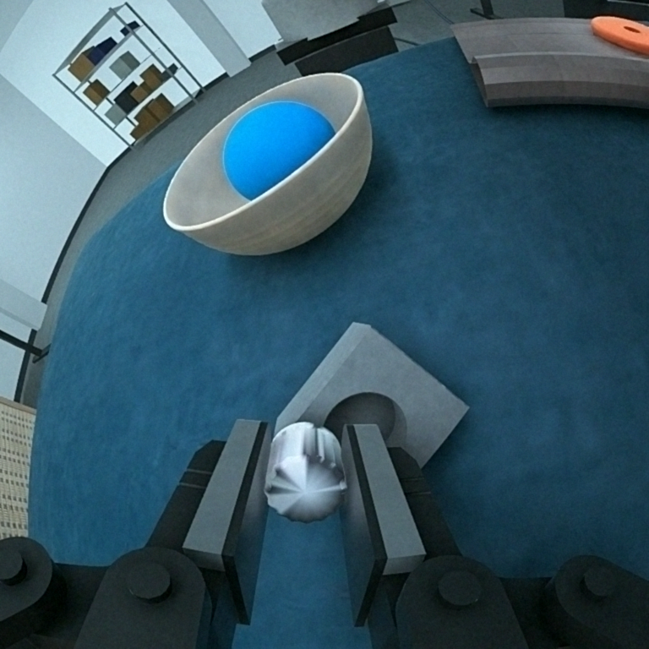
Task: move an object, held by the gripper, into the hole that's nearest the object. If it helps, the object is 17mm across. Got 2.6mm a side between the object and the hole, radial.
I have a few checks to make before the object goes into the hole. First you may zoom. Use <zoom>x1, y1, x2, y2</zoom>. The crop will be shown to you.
<zoom>180, 320, 500, 640</zoom>
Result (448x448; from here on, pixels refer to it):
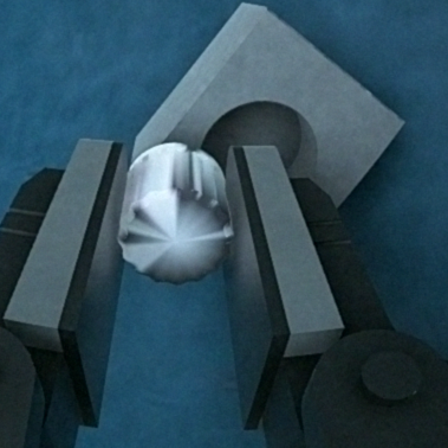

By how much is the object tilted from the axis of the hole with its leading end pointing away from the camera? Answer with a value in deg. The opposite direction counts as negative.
2

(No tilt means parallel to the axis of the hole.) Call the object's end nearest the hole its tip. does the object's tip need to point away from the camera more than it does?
no

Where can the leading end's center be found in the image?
x=175, y=190

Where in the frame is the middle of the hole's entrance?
x=259, y=159

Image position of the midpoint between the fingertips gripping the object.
x=175, y=219

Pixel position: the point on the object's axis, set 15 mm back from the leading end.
x=175, y=231

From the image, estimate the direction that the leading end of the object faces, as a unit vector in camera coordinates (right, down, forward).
[-0.06, 0.00, 1.00]

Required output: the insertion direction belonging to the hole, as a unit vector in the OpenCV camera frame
[-0.08, -0.03, 1.00]

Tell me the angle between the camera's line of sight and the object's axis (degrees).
23 deg

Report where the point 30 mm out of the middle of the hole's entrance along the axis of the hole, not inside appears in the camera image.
x=306, y=244

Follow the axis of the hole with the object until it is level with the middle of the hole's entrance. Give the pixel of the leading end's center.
x=174, y=177

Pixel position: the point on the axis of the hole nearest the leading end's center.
x=265, y=170
